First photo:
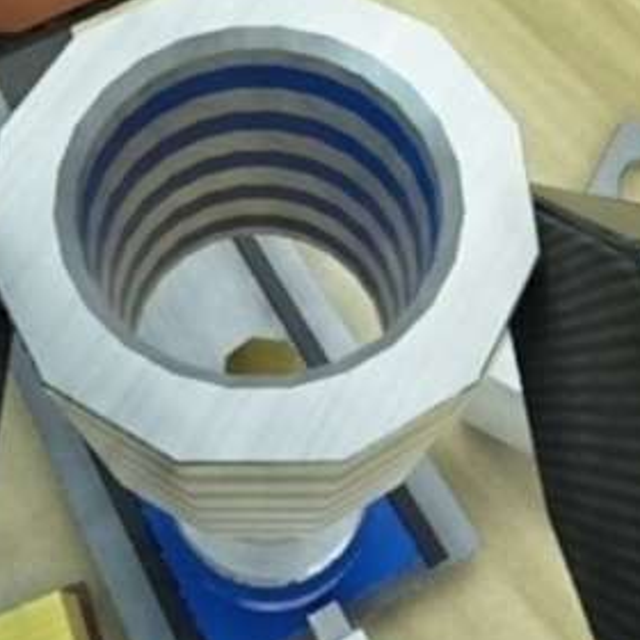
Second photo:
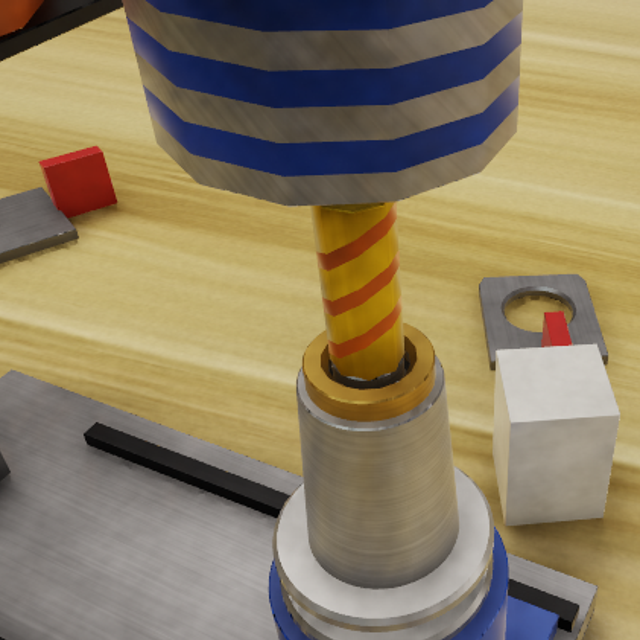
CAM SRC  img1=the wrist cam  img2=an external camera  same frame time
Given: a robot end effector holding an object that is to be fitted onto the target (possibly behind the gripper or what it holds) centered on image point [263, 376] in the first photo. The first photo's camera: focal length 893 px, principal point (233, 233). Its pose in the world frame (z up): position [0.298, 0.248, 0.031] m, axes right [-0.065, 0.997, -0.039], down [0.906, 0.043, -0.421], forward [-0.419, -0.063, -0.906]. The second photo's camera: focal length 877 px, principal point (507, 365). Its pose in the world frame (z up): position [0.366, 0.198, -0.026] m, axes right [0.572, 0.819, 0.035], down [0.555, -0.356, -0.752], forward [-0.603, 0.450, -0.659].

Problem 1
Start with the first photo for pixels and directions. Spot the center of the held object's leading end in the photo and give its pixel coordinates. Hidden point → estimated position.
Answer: (259, 350)
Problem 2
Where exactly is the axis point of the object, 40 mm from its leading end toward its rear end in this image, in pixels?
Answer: (257, 210)
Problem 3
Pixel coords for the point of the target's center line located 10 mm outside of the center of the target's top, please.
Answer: (263, 355)
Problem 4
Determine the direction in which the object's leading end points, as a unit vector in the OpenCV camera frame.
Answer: [0.03, 0.43, 0.90]
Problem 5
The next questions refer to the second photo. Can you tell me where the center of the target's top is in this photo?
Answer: (352, 190)
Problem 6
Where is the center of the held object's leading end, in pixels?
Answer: (341, 118)
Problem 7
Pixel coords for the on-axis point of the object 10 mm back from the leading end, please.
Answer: (334, 44)
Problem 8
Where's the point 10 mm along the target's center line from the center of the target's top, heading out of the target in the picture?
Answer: (346, 125)
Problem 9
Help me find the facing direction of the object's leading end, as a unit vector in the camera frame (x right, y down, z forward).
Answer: [-0.04, 0.76, 0.65]
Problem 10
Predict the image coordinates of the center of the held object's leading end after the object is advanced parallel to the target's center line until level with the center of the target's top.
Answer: (348, 190)
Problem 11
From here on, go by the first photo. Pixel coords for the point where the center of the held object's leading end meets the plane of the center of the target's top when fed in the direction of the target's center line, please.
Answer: (260, 374)
